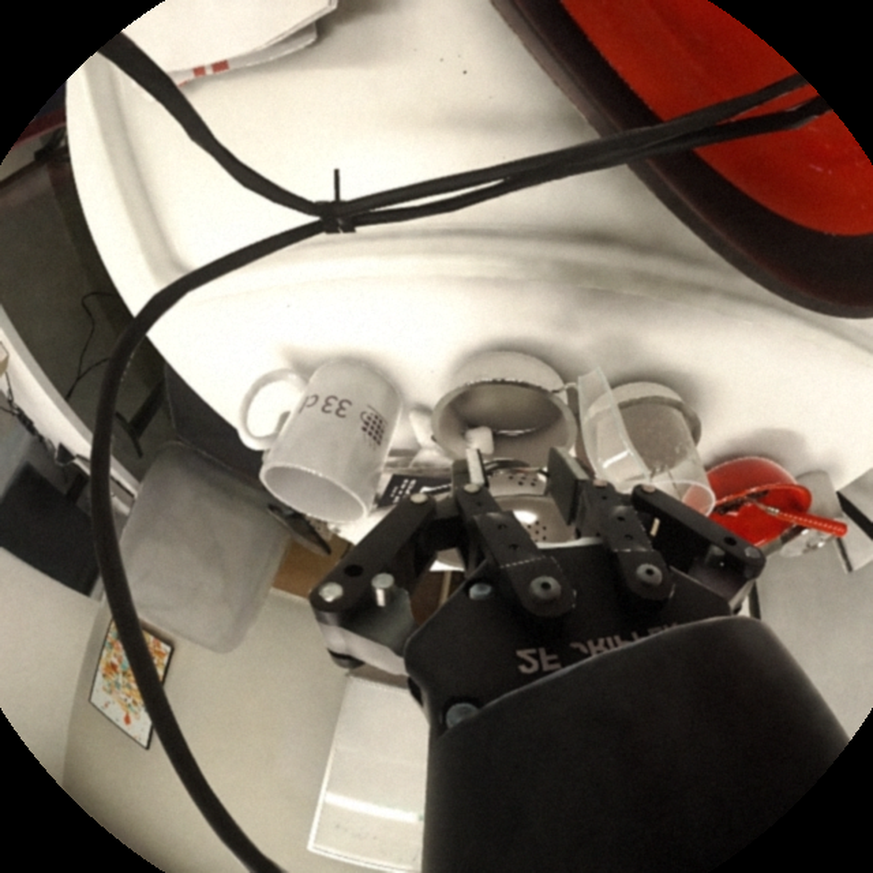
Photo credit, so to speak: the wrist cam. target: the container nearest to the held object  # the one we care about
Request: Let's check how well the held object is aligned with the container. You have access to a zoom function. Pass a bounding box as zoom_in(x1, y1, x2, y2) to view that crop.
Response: zoom_in(400, 310, 660, 570)
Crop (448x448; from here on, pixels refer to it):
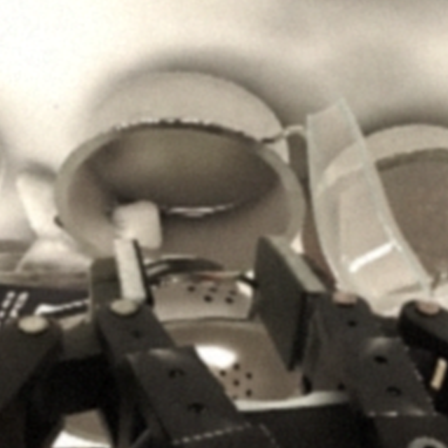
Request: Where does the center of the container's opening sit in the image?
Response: (178, 213)
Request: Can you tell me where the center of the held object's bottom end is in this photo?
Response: (166, 301)
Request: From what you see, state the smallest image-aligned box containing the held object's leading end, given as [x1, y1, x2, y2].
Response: [93, 255, 239, 339]
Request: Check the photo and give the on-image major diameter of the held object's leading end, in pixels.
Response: 147 px
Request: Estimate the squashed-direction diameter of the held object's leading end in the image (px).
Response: 82 px
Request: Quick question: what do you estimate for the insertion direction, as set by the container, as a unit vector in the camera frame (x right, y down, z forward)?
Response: [0.19, -0.78, 0.60]
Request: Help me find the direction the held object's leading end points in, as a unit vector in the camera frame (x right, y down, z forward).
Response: [0.00, -0.74, 0.67]
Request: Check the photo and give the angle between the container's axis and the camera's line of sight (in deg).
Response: 51°
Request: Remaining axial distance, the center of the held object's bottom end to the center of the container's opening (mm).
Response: 32.8 mm
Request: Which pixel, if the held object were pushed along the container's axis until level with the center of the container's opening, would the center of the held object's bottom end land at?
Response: (173, 233)
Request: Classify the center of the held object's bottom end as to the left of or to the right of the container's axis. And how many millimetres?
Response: left, 1.0 mm
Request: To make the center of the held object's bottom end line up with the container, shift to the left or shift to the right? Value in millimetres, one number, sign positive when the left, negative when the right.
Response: -1.0
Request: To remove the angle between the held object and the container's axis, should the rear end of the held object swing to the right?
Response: no
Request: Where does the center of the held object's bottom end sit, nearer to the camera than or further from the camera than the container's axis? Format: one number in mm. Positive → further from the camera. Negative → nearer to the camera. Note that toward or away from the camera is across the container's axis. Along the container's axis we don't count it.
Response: 12.9
